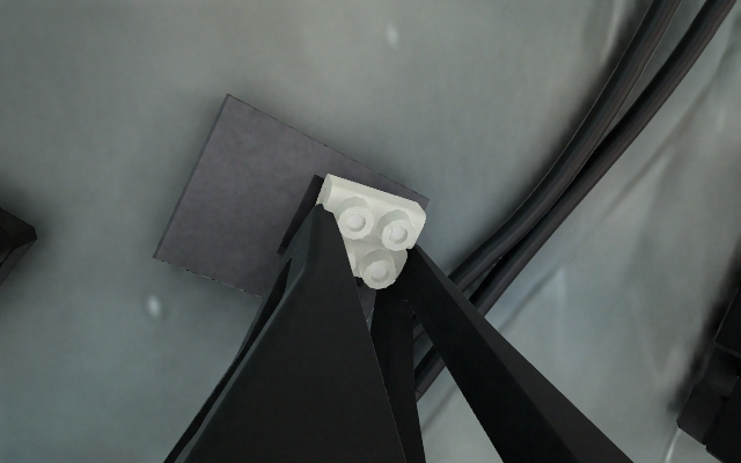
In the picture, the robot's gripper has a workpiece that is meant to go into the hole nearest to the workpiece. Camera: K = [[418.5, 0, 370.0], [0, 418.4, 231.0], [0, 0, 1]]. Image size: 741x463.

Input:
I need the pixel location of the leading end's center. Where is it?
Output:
[357, 222]
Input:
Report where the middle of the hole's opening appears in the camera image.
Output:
[339, 233]
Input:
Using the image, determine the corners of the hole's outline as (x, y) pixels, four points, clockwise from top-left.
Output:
[314, 173], [398, 215], [361, 287], [276, 252]
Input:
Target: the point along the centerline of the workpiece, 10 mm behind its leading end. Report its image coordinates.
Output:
[364, 240]
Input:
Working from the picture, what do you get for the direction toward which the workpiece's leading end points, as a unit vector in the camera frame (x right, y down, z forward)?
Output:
[-0.19, -0.45, 0.87]
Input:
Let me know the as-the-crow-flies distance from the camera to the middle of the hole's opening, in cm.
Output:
11.0 cm
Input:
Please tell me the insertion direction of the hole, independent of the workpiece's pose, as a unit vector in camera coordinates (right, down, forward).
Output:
[-0.26, -0.23, 0.94]
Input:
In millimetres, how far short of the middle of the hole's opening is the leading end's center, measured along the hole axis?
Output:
3 mm
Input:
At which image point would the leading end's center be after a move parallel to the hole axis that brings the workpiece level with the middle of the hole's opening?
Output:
[354, 219]
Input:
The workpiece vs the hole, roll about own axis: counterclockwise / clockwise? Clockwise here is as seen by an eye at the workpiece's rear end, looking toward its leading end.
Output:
Counterclockwise
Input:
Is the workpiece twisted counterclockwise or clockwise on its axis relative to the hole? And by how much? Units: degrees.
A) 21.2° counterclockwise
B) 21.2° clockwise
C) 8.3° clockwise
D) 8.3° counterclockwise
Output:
D
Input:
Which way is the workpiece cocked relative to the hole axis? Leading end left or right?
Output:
Right
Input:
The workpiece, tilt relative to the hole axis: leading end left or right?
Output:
Right
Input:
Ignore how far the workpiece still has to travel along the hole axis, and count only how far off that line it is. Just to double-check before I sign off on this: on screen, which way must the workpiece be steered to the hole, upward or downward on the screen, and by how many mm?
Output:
Downward, 4 mm
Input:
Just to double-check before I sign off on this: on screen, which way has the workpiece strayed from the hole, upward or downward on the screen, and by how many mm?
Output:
Upward, 4 mm
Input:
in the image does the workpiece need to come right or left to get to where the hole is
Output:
left
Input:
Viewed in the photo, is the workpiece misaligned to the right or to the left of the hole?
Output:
Right
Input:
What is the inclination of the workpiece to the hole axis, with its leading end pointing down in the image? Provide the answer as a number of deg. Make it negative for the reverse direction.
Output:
-13.0
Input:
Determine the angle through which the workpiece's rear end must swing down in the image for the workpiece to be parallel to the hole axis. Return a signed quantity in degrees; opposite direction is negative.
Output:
-13.0
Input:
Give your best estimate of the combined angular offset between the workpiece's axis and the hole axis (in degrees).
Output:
13.4
